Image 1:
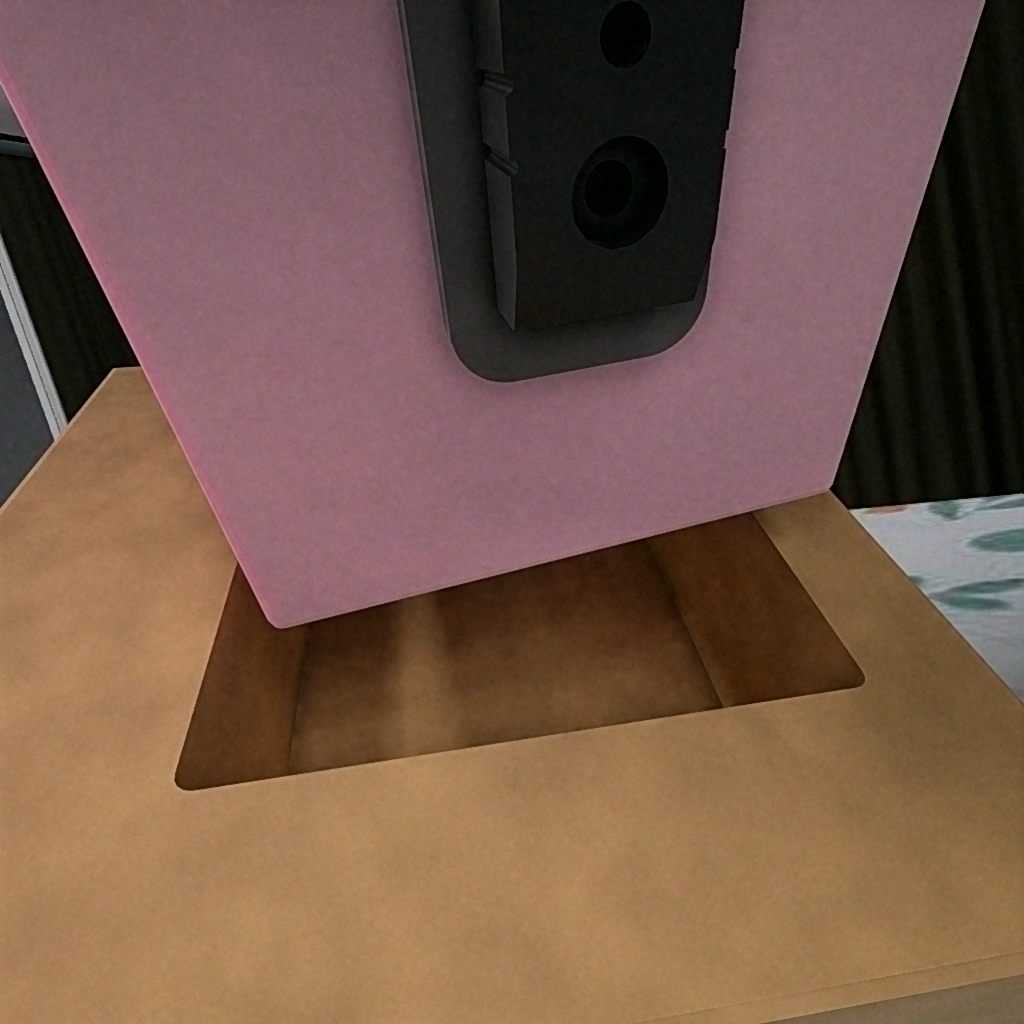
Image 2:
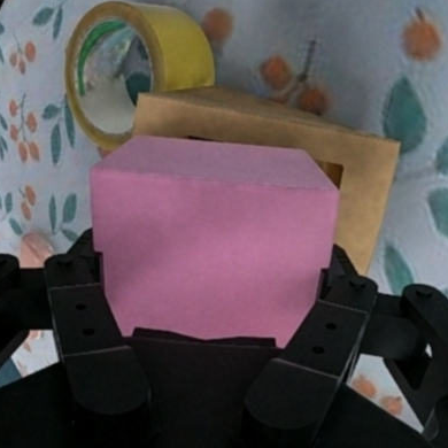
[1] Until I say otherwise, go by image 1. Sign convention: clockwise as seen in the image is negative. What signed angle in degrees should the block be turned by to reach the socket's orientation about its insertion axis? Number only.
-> -6
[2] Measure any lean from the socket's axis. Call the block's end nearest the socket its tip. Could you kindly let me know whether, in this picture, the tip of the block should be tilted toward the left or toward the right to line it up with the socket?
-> The tip should be tilted toward the left.
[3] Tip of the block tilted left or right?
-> Right
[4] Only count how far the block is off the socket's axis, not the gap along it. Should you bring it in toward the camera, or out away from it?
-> In toward the camera
